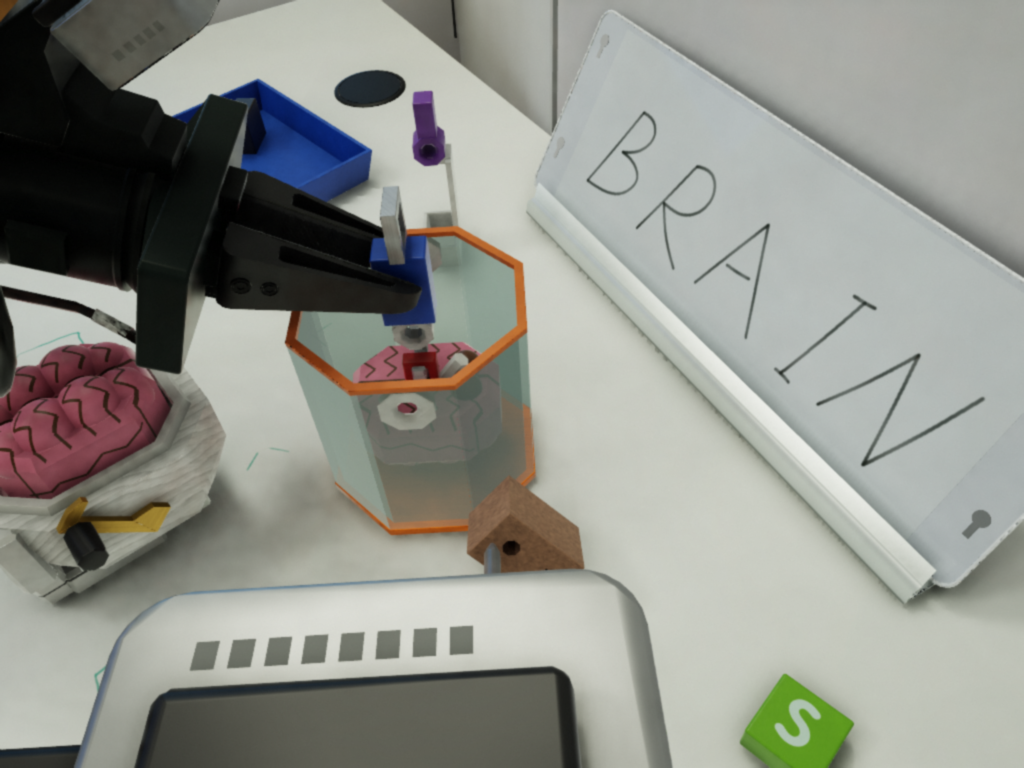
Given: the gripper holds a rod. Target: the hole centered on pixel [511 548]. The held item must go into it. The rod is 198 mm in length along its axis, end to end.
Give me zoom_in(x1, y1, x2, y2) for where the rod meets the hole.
zoom_in(440, 480, 540, 580)
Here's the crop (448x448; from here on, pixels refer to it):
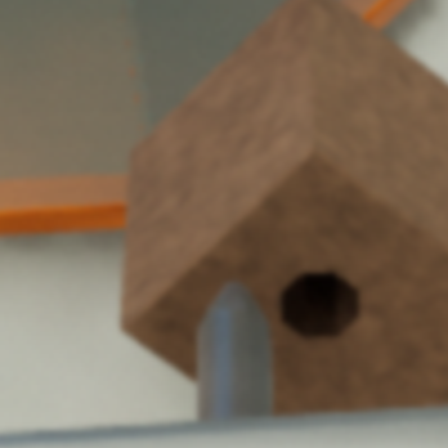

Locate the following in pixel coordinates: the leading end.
(234, 290)

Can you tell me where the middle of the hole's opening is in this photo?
(319, 305)

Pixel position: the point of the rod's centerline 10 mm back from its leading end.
(234, 358)

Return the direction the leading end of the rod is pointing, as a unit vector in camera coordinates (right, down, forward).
[-0.03, -0.39, 0.92]

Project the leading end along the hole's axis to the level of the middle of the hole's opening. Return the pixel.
(234, 231)

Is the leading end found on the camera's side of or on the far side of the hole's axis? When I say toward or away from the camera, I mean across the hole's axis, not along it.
camera's side

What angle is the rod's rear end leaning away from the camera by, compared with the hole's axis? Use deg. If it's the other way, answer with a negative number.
-2

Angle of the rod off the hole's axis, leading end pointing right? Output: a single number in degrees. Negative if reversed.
-1

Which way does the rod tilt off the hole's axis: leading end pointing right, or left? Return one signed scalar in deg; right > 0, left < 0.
-1
